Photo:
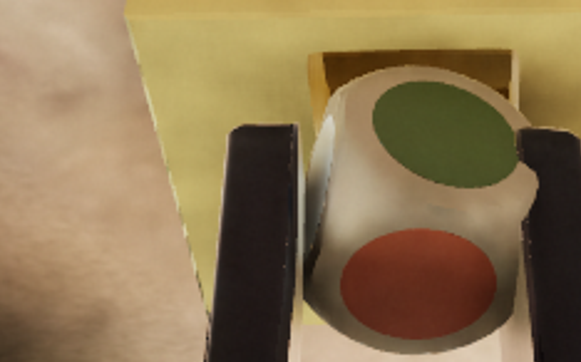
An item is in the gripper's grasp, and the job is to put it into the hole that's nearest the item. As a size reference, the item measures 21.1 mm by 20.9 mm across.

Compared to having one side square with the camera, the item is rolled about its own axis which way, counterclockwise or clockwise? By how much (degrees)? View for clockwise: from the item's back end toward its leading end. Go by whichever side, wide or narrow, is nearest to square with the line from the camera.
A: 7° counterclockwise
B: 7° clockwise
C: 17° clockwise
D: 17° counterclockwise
C
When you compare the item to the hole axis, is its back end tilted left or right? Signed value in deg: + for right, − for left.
1
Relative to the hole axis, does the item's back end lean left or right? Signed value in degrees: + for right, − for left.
1
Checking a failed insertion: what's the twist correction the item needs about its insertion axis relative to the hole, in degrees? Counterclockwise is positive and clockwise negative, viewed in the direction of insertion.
18°
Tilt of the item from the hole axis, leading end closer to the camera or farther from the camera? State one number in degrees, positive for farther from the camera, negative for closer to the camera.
12
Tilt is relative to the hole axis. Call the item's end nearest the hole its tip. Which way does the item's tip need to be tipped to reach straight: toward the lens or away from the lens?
Toward the lens, by 12°.
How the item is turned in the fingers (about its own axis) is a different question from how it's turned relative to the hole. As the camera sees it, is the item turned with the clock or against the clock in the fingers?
with
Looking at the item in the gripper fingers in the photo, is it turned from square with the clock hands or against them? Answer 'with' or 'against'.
with
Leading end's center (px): (413, 139)
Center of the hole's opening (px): (415, 116)
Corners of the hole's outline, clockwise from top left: (303, 51), (520, 47), (516, 175), (321, 178)
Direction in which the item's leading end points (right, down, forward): [-0.01, -0.59, 0.81]
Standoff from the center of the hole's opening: 3.1 mm
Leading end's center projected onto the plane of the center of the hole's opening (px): (414, 116)
